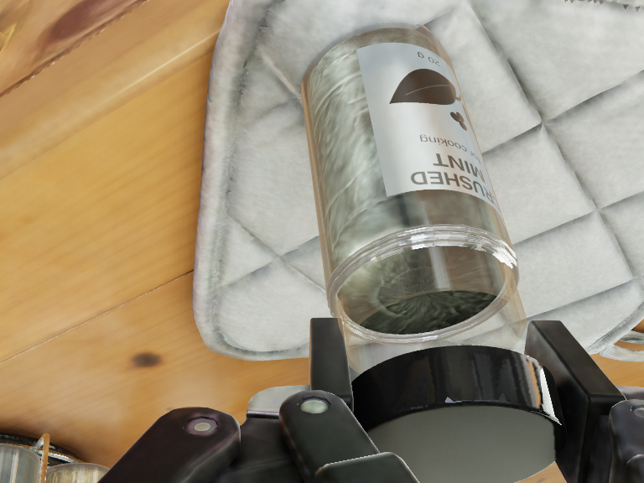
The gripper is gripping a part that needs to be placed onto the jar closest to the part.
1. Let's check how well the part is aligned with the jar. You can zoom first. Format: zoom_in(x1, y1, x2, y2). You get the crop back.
zoom_in(280, 123, 640, 483)
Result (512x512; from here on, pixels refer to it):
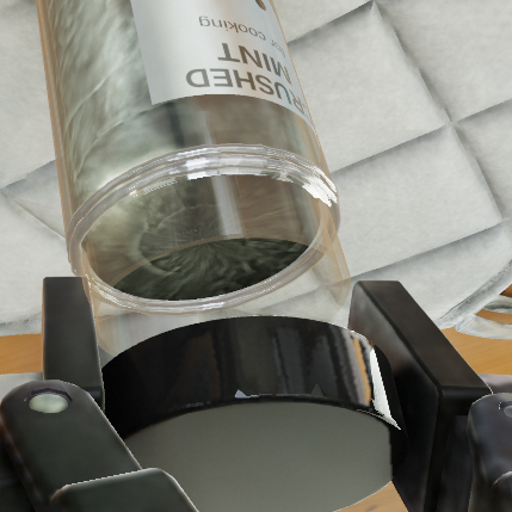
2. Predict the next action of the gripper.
Tilt the part's tail end 4° to the right and 3° further from the camera, pivoting on its leading end. Shift the part 5.5 mm nearer to the camera. Then push it straight on.
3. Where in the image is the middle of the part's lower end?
(237, 394)
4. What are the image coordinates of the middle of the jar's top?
(218, 308)
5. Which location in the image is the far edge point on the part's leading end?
(250, 455)
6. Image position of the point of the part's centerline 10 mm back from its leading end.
(246, 457)
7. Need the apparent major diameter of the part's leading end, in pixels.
306 px
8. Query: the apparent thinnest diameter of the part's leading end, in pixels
140 px
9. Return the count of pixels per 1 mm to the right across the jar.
6.6
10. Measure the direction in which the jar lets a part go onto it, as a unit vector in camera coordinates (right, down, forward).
[-0.10, -0.79, 0.61]
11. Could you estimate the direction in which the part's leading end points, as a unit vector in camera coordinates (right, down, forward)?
[-0.02, -0.77, 0.64]
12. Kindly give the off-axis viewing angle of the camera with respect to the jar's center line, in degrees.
61°
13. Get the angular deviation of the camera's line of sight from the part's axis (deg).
63°
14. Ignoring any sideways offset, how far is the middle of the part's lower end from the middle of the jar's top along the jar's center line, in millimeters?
11.7 mm
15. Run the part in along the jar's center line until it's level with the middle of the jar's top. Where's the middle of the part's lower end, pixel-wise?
(221, 325)
